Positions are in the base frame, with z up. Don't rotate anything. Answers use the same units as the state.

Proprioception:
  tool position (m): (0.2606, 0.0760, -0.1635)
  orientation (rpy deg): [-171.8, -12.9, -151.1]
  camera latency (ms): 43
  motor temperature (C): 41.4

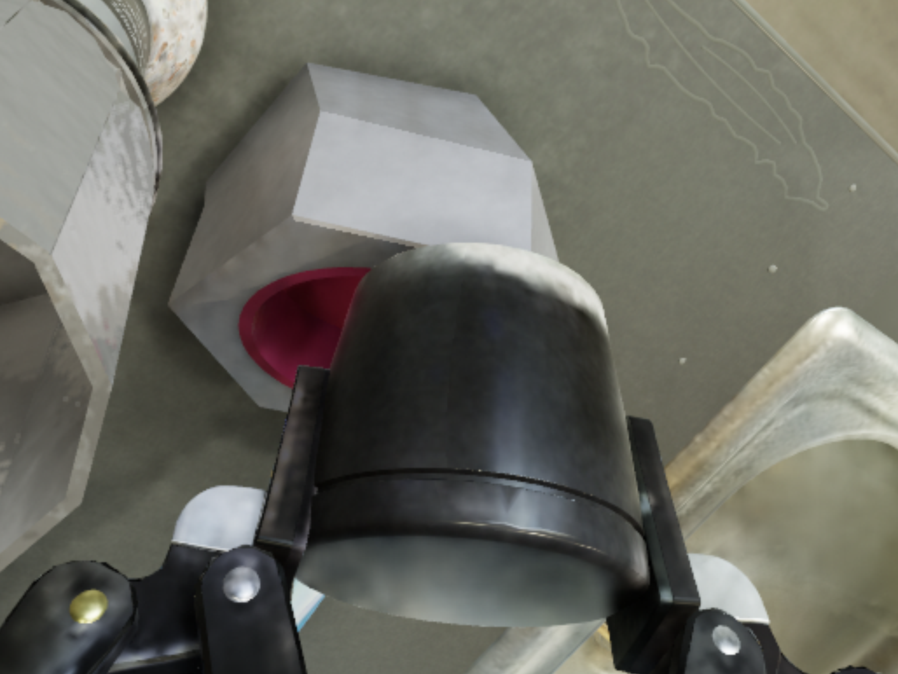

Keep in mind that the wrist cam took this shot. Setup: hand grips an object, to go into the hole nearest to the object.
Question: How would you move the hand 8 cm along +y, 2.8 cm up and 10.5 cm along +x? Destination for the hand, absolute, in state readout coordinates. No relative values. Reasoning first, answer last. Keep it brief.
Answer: Now at (0.2606, 0.0760, -0.1635)
Move by (0.1050, 0.0800, 0.0280)
x: 0.2606 + 0.1050 = 0.3656
y: 0.0760 + 0.0800 = 0.1560
z: -0.1635 + 0.0280 = -0.1355
Answer: (0.3656, 0.1560, -0.1355)
